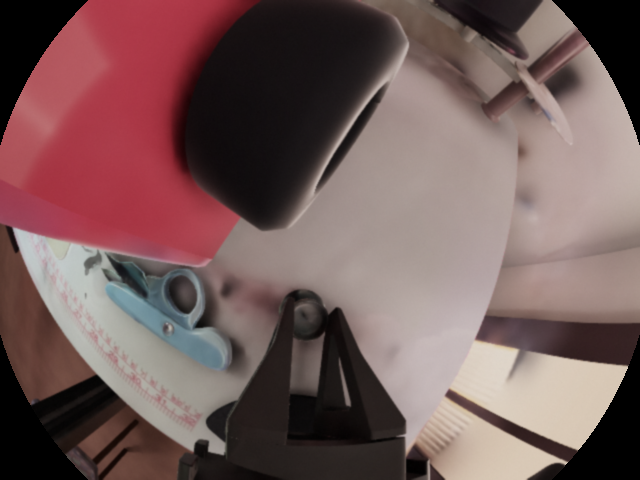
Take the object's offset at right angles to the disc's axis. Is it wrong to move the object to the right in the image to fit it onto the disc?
Yes

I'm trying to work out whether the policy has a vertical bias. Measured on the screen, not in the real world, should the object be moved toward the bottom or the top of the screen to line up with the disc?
Top
